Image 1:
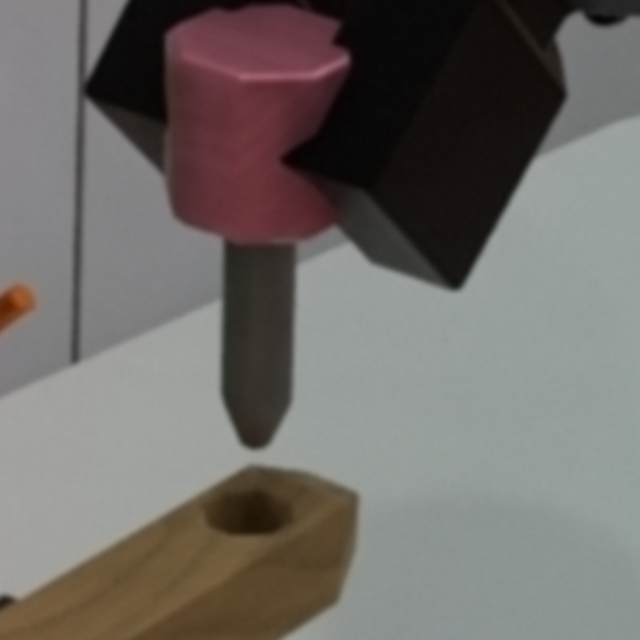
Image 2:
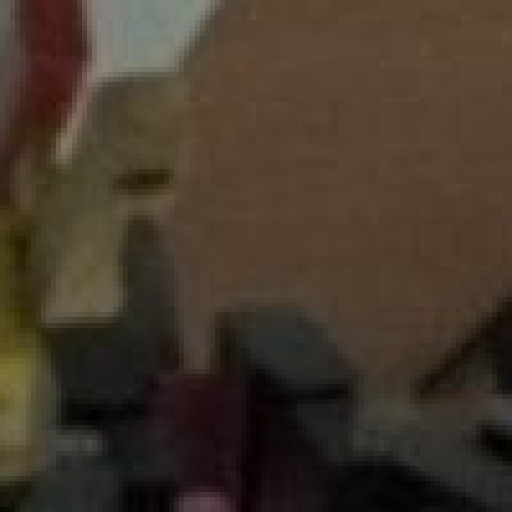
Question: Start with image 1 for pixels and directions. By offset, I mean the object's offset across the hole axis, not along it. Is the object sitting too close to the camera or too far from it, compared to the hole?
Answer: Too far
